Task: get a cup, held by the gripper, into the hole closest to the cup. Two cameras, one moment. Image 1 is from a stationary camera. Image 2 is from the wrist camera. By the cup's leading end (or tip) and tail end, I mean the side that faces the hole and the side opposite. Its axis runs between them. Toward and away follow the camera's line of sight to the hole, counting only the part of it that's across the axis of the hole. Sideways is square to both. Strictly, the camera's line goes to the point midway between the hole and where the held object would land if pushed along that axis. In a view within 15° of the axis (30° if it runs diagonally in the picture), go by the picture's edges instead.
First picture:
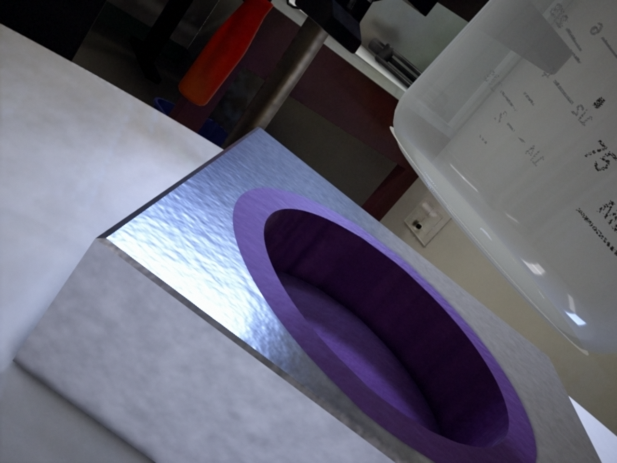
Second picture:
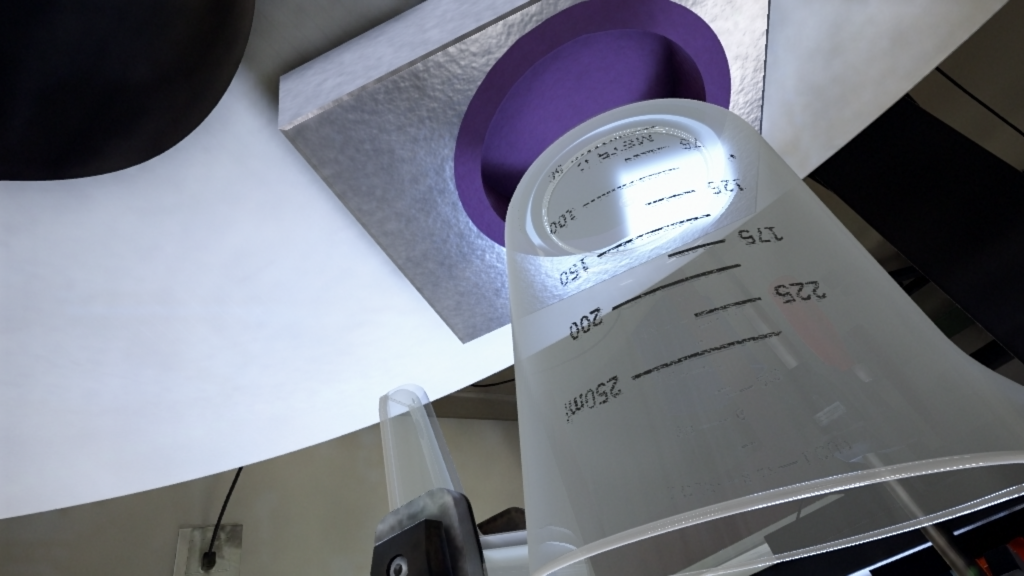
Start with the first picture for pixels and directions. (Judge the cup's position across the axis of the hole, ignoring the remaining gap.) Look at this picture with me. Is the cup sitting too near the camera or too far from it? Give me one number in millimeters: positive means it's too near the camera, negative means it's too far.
+4.7 mm
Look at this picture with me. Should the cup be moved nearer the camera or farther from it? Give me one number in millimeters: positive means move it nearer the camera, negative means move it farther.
-4.7 mm
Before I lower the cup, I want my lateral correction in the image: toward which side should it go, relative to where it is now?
The left.
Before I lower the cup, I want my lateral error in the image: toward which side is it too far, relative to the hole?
The right.
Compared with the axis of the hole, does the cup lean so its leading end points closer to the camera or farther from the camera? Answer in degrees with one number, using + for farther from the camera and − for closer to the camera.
-4
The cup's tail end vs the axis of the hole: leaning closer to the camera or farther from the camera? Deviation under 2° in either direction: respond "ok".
Farther
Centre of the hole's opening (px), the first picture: (390, 313)
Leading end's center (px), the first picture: (481, 238)
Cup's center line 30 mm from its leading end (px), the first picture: (600, 143)
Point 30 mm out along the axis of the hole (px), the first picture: (477, 221)
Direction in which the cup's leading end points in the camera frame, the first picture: [-0.72, 0.64, 0.28]
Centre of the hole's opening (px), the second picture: (594, 152)
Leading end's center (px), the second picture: (626, 198)
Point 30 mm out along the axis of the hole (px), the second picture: (635, 213)
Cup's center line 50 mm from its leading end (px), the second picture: (692, 361)
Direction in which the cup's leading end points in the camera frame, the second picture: [-0.15, -0.79, 0.59]
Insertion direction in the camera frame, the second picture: [-0.27, -0.73, 0.63]
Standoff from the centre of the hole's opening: 28.5 mm
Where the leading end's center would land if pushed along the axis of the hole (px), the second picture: (587, 141)
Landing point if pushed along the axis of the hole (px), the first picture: (394, 327)
